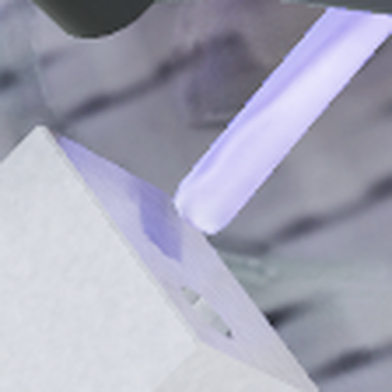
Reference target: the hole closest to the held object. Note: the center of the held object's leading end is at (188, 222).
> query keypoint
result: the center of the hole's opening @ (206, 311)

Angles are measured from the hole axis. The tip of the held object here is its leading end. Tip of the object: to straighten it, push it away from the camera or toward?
Away
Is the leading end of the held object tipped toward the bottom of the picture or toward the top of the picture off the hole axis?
down
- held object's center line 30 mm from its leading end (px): (368, 19)
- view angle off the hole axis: 77°
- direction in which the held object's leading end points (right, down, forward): [-0.65, 0.73, 0.20]
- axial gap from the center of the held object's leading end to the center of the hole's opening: 4.8 mm
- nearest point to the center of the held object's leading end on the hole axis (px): (236, 282)
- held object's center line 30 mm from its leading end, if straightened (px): (379, 32)
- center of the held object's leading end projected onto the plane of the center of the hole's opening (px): (158, 252)
